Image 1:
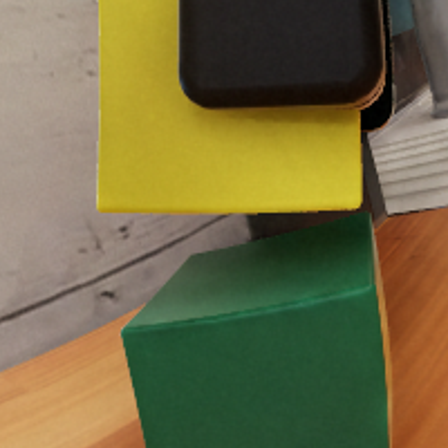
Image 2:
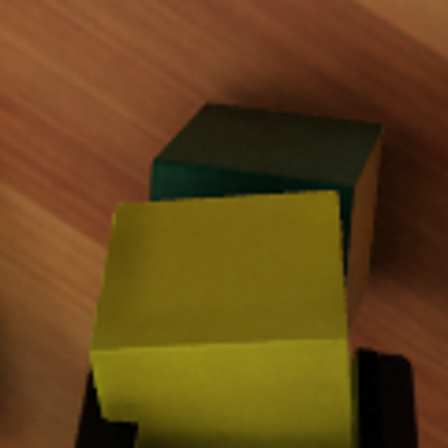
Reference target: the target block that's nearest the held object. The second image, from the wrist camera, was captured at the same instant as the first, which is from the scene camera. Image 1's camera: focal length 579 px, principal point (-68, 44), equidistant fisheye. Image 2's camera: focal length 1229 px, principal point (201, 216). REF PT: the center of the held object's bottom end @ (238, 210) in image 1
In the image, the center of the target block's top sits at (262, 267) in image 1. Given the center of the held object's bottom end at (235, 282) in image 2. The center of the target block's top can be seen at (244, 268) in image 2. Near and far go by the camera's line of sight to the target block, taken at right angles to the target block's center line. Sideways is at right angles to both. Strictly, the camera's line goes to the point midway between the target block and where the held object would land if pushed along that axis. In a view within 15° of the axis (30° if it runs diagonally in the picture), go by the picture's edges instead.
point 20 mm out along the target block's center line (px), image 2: (207, 331)
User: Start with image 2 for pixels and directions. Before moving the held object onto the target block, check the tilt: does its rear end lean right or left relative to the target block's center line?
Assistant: right
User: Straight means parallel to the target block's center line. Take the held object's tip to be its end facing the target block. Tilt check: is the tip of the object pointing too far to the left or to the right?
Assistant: left
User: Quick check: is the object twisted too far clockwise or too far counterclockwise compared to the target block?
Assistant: counterclockwise
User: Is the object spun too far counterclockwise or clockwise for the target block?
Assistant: Counterclockwise
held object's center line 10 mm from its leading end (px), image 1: (239, 131)
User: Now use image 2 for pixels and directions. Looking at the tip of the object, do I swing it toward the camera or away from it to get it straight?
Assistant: Away
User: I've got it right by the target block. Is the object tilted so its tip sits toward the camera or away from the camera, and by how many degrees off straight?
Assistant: Tip toward the camera, 6°
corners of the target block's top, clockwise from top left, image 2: (149, 158), (355, 186), (337, 375), (144, 341)
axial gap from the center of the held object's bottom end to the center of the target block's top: 8 mm
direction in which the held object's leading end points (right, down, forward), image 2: [0.05, -0.58, 0.81]
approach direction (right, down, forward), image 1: [0.25, 0.94, -0.22]
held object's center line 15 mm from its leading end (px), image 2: (232, 356)
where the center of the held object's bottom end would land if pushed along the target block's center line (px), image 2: (249, 259)
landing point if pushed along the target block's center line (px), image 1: (251, 267)
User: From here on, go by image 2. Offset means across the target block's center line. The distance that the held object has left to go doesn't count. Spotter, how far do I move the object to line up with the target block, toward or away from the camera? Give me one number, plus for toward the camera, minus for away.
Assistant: -2 mm
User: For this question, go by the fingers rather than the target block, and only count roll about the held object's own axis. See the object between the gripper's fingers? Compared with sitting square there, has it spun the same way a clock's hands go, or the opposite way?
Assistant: It has spun the opposite way to a clock's hands, by 11°.
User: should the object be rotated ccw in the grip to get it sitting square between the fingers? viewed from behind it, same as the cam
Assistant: no
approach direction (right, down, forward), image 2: [0.27, -0.37, 0.89]
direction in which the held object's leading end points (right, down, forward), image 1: [-0.06, 0.97, -0.25]
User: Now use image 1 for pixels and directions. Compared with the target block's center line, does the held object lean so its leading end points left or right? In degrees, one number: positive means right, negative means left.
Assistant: -15
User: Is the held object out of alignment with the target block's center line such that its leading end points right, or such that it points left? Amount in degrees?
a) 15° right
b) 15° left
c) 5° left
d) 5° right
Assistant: b
